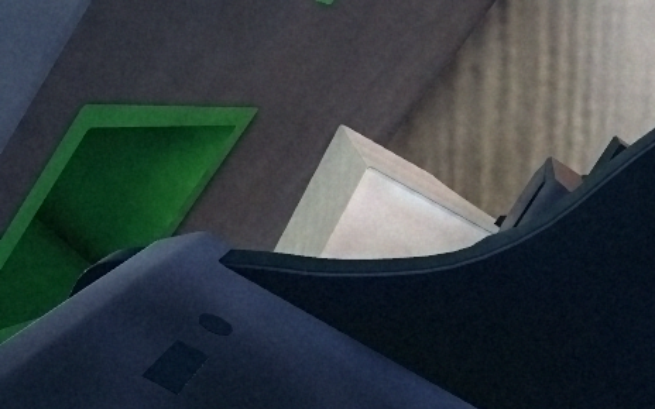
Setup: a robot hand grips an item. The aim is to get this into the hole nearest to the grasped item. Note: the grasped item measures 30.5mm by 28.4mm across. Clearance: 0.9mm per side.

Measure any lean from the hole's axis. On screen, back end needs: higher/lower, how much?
Lower, 18°
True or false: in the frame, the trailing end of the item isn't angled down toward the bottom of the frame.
True
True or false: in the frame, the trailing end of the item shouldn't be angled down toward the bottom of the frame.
False
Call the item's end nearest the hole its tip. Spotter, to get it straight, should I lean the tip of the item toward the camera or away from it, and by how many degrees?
Away from the camera, 24°
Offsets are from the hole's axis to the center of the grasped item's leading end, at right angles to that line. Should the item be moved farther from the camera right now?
Yes
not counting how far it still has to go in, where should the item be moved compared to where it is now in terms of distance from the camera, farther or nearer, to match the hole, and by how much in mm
farther, 3.7 mm
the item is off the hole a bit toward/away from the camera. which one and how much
toward, 3.7 mm
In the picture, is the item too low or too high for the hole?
It's too high in the picture.
